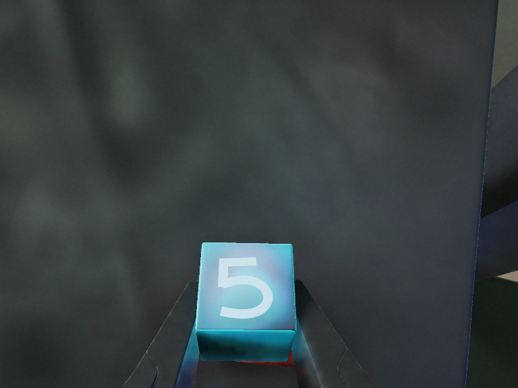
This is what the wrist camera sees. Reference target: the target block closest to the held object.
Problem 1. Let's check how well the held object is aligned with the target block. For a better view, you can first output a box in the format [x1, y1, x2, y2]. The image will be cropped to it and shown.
[130, 208, 310, 388]
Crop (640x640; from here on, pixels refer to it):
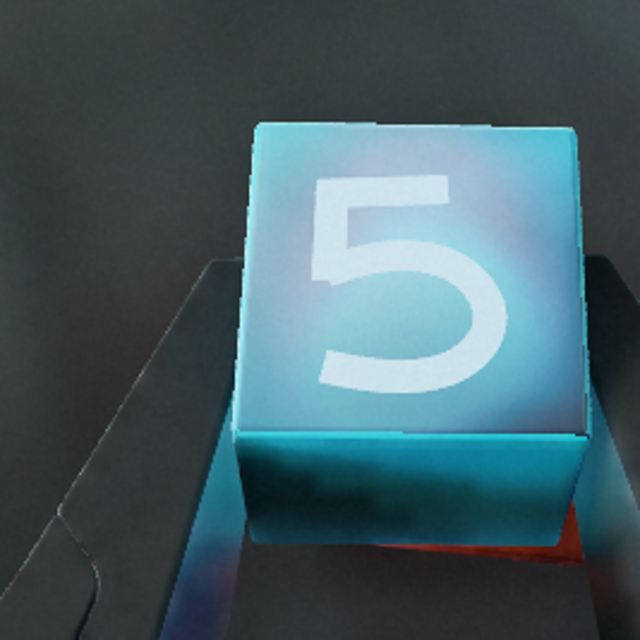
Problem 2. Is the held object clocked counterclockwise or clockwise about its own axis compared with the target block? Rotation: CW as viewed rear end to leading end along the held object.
counterclockwise
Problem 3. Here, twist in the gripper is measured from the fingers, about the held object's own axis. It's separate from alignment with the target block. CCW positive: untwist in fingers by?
+2°
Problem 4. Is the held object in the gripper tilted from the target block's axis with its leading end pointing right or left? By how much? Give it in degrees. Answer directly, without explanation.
3° right
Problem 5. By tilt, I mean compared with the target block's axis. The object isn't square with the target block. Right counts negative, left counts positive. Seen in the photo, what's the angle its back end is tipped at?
3°
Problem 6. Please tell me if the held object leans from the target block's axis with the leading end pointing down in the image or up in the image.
down
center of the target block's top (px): [460, 405]
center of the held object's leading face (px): [407, 397]
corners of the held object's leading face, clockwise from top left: [269, 260], [548, 265], [559, 548], [249, 545]
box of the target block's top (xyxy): [302, 248, 609, 569]
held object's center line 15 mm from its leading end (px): [410, 338]
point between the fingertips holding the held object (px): [386, 291]
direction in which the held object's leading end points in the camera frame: [-0.05, 0.59, 0.81]
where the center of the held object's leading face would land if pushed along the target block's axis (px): [401, 403]
